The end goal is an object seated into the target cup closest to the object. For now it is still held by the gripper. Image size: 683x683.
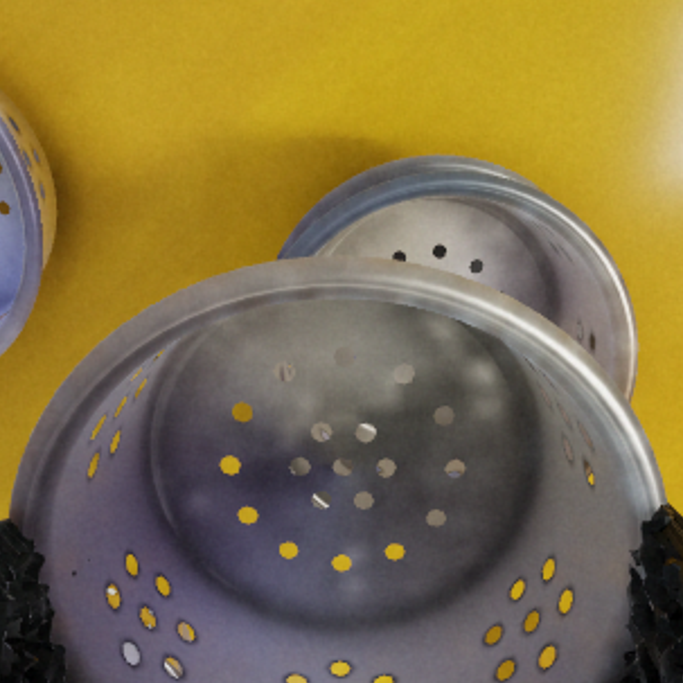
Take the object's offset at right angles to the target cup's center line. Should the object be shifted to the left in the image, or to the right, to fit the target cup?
It should be shifted to the right.

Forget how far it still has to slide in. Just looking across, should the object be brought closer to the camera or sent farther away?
farther away

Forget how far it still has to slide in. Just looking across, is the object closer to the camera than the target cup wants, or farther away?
closer
